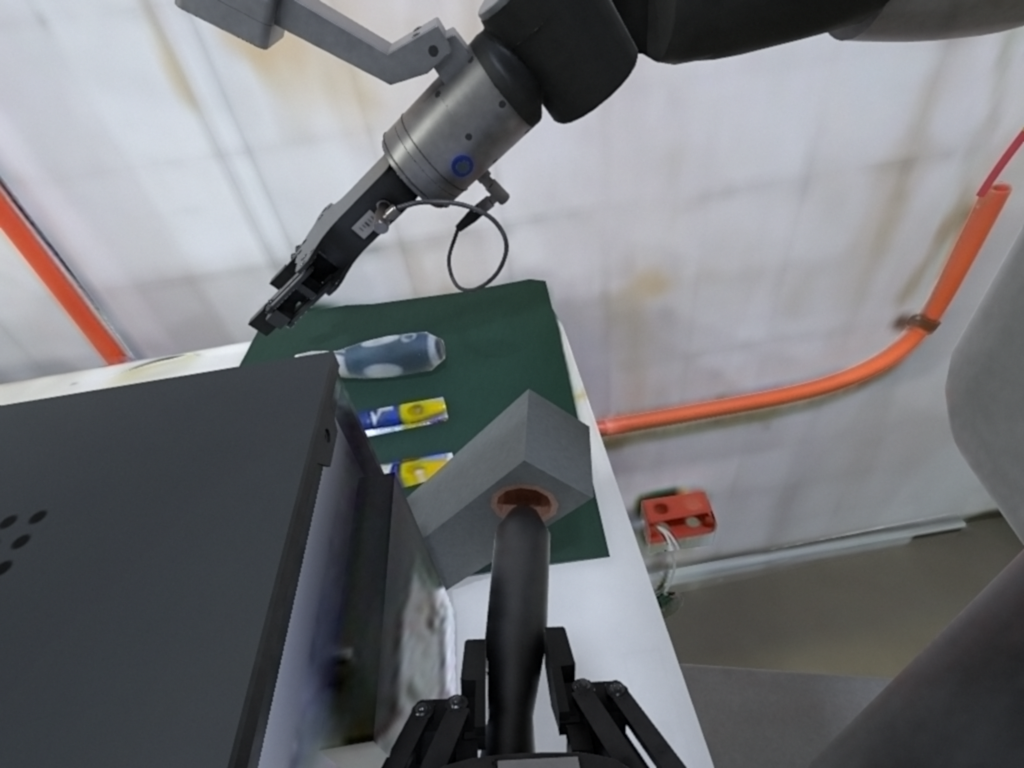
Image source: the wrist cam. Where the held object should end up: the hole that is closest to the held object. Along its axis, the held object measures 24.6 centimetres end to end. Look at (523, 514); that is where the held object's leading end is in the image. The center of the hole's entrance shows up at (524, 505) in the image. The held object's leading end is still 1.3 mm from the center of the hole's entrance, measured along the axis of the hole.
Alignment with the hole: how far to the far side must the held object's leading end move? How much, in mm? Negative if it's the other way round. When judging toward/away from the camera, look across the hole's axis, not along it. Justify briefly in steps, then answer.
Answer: Leading end at (523, 514), hole at (524, 505)
Gap along the axis ≈ 1.3 mm
Pushed straight in, it lands at (523, 512)
Its miss has a component of 7.1 px to the far side
Scale that way ≈ 1.32 px/mm
Offset = 7.1 / 1.32 = 5.4 mm
Final answer: -5.4
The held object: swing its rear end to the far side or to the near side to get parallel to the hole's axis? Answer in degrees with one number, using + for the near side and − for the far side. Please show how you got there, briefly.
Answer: If it were straight, the held object would be seen about 56° from end-on
It's seen about 56° from end-on
Its rear end leans 56 - 56 = 0°
Final answer: 0
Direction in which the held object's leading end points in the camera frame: [0.07, -0.66, 0.75]
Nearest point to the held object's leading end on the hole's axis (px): (524, 507)
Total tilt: 0 degrees
